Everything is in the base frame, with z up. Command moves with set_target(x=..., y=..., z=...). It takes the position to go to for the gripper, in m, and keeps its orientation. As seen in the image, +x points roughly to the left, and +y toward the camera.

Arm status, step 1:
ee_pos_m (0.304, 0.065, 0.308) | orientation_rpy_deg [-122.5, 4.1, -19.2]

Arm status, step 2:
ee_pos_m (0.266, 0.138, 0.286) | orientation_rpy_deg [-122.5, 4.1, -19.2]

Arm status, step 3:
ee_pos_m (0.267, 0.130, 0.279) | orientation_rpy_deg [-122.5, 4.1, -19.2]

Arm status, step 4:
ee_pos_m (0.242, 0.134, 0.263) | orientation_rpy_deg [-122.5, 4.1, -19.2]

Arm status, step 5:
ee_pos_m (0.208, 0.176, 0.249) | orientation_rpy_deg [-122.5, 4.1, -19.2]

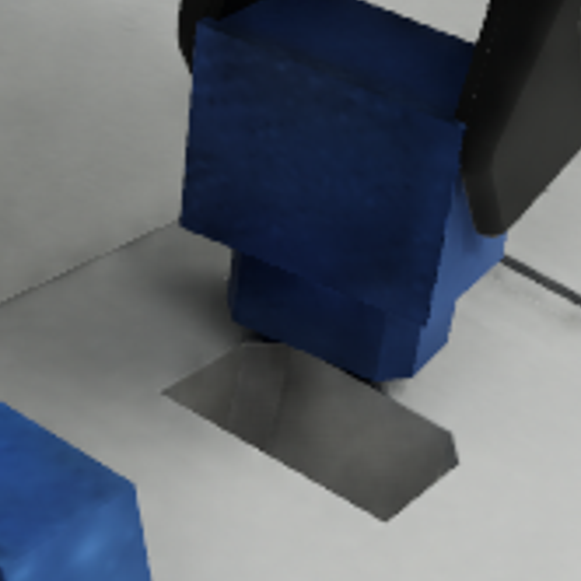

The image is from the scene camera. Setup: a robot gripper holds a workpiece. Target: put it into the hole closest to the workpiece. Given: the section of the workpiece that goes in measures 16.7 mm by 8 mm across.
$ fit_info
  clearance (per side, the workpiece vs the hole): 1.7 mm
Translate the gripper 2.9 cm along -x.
set_target(x=0.179, y=0.176, z=0.249)
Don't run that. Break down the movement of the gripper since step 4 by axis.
(-0.034, 0.042, -0.014)
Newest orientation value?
[-122.5, 4.1, -19.2]
